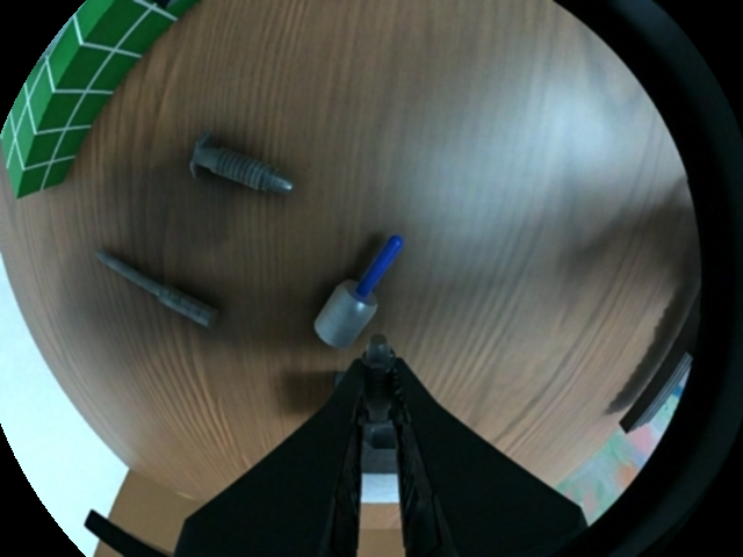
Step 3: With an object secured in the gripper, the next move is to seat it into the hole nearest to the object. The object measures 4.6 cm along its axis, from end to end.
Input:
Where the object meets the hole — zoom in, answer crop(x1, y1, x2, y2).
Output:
crop(320, 300, 500, 480)
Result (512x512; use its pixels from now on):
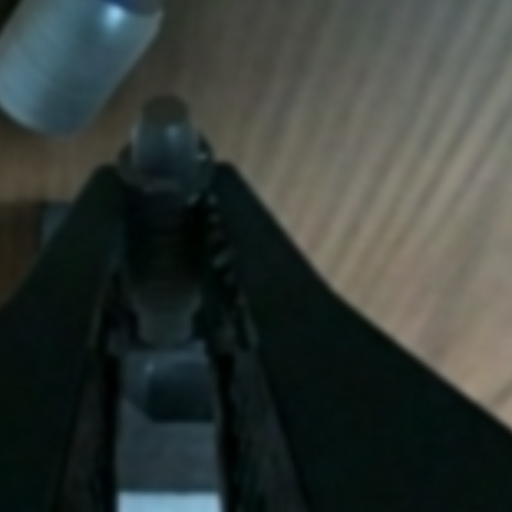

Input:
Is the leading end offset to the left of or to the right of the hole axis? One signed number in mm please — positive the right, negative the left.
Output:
-5.6

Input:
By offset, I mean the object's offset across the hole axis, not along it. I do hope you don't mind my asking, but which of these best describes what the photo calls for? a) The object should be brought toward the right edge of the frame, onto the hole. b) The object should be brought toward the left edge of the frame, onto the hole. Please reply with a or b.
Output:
a

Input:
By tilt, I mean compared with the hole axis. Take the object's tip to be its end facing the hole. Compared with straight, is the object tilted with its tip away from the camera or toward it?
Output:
It's tilted with its tip away from the camera.

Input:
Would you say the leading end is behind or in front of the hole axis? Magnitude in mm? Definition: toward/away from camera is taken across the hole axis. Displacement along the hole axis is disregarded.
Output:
in front, 1.3 mm

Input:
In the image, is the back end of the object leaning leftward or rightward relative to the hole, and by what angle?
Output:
Leftward, 4°

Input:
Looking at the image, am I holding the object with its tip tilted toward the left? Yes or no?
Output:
No

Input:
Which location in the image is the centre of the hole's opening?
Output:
(188, 391)

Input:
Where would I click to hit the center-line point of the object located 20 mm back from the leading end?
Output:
(164, 249)

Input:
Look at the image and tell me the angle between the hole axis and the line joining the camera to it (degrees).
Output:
31°

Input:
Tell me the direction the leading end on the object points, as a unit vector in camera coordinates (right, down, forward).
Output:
[0.02, 0.82, 0.56]

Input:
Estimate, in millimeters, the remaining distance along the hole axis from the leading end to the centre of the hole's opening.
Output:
20.9 mm

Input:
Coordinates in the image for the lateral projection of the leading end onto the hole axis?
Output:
(204, 321)

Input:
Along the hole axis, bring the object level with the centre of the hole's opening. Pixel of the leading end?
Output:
(153, 392)
